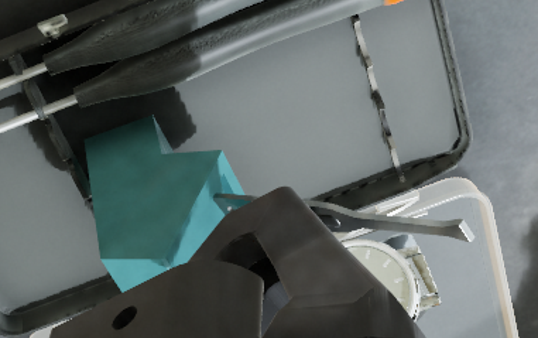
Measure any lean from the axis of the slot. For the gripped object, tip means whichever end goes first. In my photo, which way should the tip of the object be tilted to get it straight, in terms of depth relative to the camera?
Toward the camera
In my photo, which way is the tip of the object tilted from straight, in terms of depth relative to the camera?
Away from the camera
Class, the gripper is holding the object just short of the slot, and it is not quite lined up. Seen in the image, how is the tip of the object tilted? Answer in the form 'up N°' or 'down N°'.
up 4°
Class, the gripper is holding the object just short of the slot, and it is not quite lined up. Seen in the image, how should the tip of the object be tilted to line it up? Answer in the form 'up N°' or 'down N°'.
down 4°
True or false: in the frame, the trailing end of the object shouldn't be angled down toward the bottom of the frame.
True
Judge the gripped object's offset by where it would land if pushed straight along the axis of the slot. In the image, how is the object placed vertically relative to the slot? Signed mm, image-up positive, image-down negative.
-3 mm
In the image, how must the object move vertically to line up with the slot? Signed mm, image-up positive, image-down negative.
+3 mm
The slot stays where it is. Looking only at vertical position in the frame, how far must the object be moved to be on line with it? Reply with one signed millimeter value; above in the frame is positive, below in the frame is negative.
+3 mm
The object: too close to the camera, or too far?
Too close
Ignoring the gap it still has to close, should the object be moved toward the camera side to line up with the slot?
No
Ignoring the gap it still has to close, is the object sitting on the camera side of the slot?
Yes
